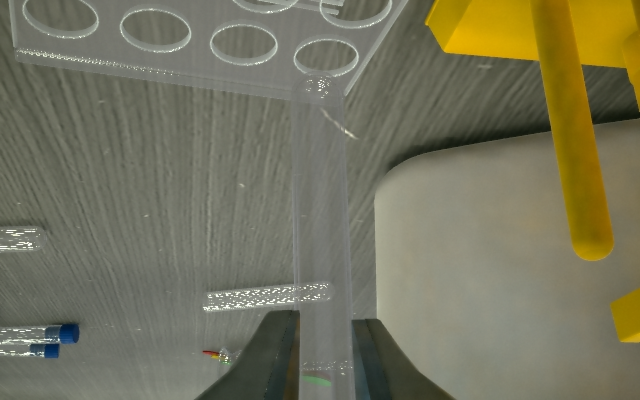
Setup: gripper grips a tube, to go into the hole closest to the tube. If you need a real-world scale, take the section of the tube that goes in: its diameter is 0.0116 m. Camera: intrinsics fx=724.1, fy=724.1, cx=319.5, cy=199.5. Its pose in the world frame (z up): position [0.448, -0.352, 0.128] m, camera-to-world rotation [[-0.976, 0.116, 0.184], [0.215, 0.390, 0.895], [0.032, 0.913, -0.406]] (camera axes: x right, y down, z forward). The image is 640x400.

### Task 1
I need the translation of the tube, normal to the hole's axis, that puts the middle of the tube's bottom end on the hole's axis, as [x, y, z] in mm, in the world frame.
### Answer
[-2.3, 0.4, 0.0]

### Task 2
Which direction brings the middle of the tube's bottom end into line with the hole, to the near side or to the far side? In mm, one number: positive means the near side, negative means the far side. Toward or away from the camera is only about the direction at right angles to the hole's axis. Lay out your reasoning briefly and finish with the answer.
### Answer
Leading end at (316, 72), hole at (326, 59)
Gap along the axis ≈ 3.4 mm
Pushed straight in, it lands at (315, 60)
Its miss has a component of 0.2 px to the far side
Scale that way ≈ 2.62 px/mm
Offset = 0.2 / 2.62 = 0.1 mm
=> 0.1

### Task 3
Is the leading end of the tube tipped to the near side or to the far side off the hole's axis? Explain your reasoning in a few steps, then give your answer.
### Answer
If it were straight, the tube would be seen about 56° from end-on
It's seen about 66° from end-on
Its rear end leans 66 - 56 = 10° to the far side, so its leading end points to the near side
=> near side

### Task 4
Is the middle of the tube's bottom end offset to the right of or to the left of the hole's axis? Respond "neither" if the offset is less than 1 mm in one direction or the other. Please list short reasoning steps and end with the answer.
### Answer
Leading end at (316, 72), hole at (326, 59)
Gap along the axis ≈ 3.4 mm
Pushed straight in, it lands at (315, 60)
Its miss has a component of 10.5 px left
Scale that way ≈ 4.49 px/mm
Offset = 10.5 / 4.49 = 2.3 mm
=> left

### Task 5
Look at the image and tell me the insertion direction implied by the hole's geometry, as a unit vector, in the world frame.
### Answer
[0.00, 0.00, -1.00]

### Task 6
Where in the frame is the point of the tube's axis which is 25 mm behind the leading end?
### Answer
(319, 182)

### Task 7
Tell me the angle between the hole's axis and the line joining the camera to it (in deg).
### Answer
55°

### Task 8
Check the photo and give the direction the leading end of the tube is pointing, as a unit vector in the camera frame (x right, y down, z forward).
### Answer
[-0.03, -0.97, 0.24]

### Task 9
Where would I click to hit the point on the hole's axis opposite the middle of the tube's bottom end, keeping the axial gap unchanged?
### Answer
(326, 72)
